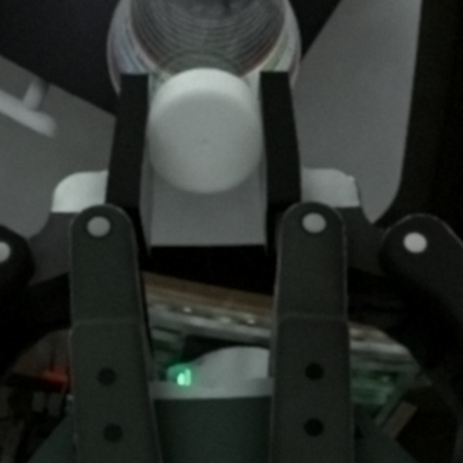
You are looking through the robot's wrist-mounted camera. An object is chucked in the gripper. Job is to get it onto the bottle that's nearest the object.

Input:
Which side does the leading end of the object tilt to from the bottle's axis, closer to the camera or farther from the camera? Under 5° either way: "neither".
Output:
neither
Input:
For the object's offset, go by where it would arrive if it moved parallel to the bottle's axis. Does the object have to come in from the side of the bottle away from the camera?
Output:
No
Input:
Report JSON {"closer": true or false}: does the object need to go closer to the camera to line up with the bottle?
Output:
{"closer": false}
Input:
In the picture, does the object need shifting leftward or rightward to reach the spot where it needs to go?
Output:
It needs shifting leftward.
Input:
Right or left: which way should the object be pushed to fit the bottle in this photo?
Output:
It should be pushed to the left.
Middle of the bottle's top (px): [198, 98]
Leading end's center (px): [205, 123]
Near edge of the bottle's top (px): [202, 48]
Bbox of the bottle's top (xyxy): [146, 48, 251, 145]
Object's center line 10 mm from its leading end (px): [205, 142]
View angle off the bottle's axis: 25°
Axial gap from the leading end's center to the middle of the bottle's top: 17.4 mm
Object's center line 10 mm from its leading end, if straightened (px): [204, 143]
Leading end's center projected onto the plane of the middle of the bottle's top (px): [206, 93]
